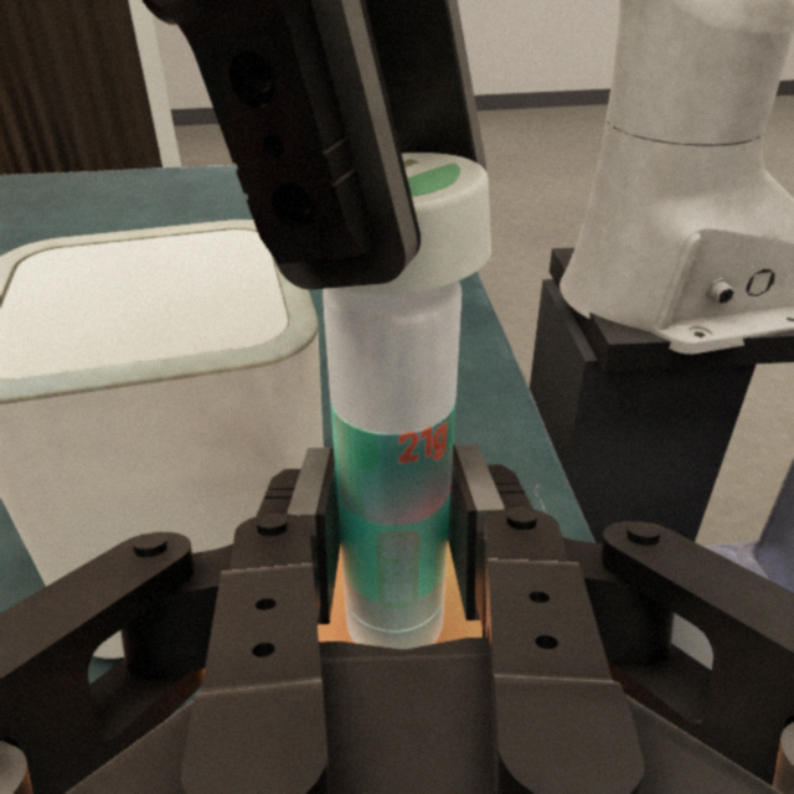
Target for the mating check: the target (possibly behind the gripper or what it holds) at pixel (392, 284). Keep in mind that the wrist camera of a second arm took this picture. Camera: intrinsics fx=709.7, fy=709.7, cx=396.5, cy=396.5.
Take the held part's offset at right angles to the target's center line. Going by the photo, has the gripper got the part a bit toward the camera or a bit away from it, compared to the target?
A bit away from the camera, 4.0 mm.

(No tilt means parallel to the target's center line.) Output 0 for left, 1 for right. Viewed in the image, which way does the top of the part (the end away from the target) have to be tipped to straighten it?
1

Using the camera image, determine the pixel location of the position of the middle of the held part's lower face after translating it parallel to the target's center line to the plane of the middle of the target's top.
(401, 273)

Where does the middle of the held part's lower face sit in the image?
(401, 255)

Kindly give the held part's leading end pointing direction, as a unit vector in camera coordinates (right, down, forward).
[0.09, 0.83, 0.55]

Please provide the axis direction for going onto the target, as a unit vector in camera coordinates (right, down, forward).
[0.01, 0.81, 0.59]

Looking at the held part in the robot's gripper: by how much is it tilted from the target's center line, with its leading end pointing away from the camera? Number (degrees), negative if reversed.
-3

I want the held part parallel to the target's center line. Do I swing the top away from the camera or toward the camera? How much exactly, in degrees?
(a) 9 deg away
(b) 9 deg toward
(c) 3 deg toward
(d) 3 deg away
c

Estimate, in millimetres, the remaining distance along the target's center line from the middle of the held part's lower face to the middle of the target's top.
3.5 mm
